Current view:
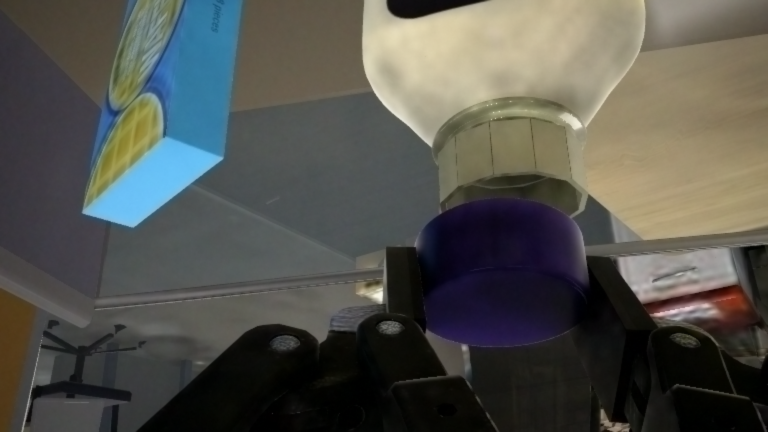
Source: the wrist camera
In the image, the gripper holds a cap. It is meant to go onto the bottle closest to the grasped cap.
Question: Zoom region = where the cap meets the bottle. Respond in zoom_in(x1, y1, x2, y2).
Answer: zoom_in(330, 20, 680, 370)
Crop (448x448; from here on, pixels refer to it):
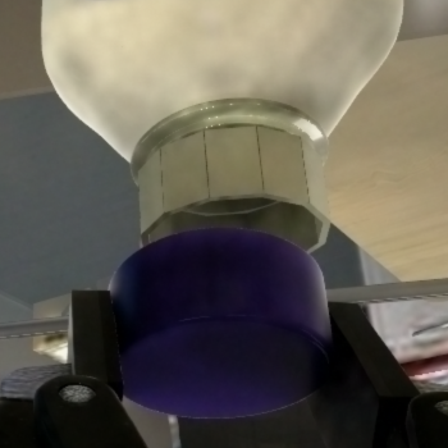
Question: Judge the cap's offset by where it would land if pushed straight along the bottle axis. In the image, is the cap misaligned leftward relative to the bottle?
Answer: Yes
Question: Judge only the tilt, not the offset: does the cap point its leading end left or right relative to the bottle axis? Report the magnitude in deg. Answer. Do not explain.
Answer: 0°
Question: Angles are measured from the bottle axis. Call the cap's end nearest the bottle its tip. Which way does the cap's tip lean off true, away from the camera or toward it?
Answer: Away
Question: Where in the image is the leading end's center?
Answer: (212, 289)
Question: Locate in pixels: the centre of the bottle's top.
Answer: (234, 239)
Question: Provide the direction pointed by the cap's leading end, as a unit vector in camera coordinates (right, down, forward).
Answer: [0.02, -0.83, 0.56]
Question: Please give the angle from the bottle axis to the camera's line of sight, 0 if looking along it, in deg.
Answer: 64
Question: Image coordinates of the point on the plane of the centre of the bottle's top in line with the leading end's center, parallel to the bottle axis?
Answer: (208, 241)
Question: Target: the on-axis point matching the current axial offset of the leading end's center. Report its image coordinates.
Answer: (239, 288)
